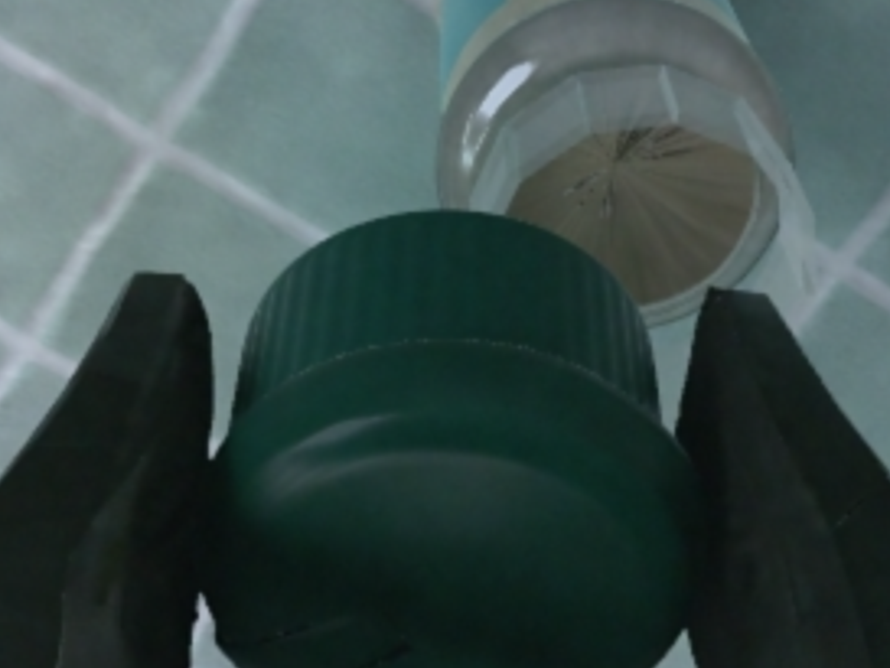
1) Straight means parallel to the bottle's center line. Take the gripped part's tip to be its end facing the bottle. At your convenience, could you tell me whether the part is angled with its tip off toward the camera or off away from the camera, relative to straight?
Toward

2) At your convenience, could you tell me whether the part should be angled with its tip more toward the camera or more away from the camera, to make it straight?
Away

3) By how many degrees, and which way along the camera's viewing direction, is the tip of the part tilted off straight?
13° toward the camera

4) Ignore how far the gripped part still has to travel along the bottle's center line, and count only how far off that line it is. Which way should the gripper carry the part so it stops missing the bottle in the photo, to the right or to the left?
It should carry it to the right.

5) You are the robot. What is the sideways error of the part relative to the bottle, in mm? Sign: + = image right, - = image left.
-18 mm

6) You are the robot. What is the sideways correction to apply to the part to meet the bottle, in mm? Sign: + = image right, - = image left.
+18 mm

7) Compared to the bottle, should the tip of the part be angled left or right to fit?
Left.
